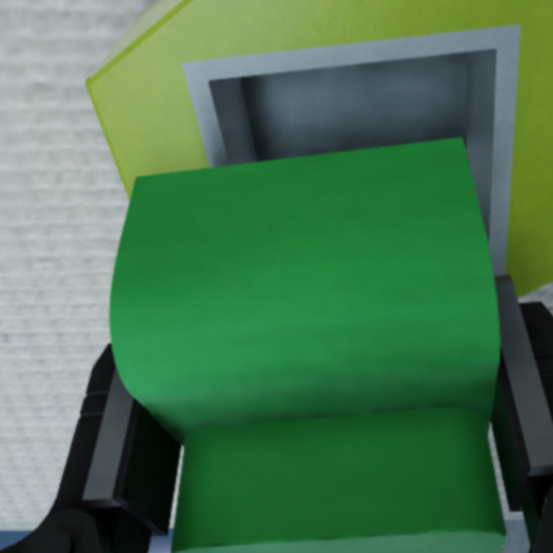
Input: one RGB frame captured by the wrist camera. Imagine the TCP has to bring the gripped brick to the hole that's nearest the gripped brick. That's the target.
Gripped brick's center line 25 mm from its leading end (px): (323, 354)
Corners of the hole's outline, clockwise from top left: (207, 80), (497, 48), (488, 268), (260, 288)
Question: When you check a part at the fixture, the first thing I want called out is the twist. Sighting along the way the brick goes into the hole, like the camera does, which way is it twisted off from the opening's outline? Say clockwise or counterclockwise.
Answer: counterclockwise
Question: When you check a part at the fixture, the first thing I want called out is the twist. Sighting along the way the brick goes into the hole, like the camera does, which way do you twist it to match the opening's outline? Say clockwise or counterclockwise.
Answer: clockwise
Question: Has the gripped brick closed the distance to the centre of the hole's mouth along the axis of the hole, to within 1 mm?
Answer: No
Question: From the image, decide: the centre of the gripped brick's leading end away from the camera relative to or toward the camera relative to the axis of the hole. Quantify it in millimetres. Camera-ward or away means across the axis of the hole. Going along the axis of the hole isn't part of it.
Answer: 3.0 mm away
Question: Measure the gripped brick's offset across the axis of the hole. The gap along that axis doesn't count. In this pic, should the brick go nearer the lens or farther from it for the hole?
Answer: Nearer
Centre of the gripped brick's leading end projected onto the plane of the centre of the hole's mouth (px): (322, 195)
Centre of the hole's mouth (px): (362, 184)
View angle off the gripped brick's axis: 55 degrees
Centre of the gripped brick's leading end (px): (321, 252)
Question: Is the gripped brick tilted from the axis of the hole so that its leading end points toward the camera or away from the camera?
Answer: Toward
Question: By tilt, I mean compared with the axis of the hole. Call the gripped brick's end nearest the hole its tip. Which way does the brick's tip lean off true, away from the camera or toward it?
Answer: Toward
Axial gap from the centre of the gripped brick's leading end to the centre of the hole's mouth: 22.6 mm
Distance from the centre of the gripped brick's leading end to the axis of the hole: 10.8 mm
